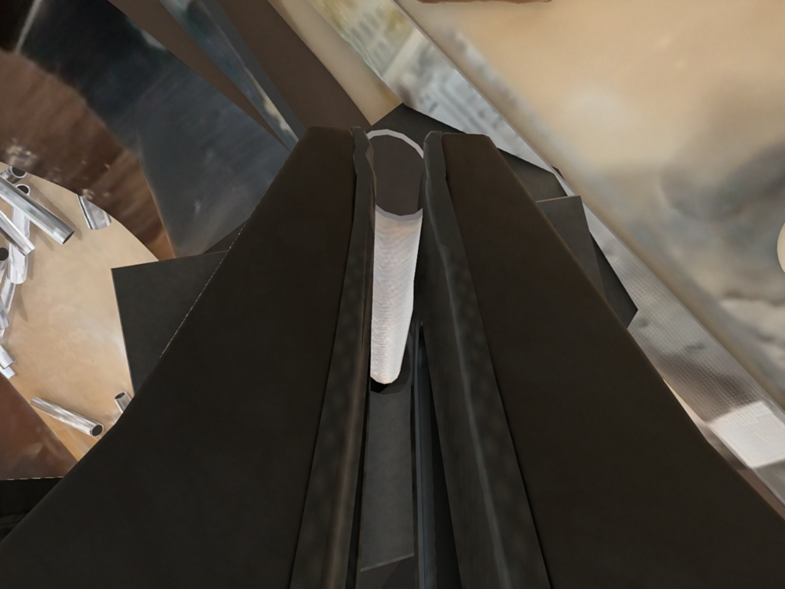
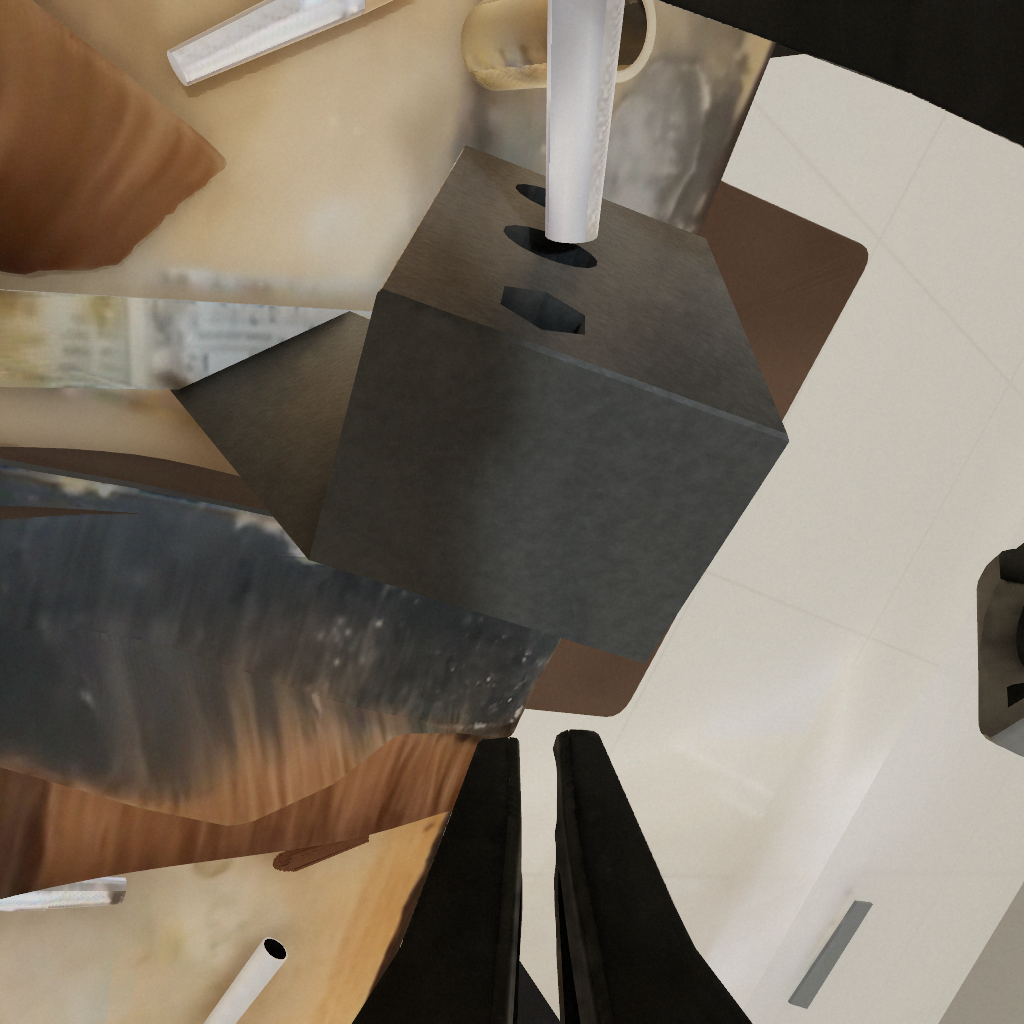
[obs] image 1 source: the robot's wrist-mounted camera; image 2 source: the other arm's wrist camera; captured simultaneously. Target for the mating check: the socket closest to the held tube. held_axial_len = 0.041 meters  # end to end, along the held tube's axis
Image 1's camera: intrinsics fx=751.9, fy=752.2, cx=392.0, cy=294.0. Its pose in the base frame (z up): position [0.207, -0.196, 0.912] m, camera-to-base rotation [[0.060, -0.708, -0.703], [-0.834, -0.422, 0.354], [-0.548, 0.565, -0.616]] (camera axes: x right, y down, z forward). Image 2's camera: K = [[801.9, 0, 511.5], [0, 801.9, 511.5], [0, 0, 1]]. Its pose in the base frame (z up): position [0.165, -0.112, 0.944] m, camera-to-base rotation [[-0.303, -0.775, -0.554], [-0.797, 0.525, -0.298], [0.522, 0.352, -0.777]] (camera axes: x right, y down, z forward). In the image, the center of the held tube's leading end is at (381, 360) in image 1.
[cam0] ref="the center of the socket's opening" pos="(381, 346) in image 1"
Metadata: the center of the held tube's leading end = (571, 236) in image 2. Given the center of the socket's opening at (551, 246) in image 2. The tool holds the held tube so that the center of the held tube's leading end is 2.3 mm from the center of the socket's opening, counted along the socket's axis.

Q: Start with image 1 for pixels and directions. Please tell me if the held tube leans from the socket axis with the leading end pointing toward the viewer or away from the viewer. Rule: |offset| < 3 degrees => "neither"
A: Away

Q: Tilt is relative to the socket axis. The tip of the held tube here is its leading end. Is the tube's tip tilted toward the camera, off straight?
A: No.

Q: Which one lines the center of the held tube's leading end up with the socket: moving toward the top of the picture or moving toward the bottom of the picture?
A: Up

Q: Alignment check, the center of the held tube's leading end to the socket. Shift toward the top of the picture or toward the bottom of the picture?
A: Up

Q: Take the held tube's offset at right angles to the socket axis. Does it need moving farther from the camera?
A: Yes.

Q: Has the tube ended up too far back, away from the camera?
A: No

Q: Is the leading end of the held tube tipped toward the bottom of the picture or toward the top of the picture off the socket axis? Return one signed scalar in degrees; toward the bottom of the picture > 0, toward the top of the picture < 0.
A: 19

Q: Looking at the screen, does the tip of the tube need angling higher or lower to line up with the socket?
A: Higher

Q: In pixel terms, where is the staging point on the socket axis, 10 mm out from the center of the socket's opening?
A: (403, 337)

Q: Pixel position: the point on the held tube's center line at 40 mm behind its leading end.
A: (392, 181)

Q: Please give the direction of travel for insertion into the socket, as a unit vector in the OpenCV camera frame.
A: [-0.27, 0.17, 0.95]

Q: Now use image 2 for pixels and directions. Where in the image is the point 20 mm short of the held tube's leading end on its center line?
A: (582, 54)

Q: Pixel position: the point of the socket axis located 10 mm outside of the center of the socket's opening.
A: (581, 166)

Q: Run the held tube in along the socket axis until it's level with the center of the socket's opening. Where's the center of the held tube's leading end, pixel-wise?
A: (564, 254)

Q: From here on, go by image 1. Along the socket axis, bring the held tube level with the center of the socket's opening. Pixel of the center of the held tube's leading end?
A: (376, 361)

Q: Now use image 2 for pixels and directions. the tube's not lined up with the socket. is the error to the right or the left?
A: to the right
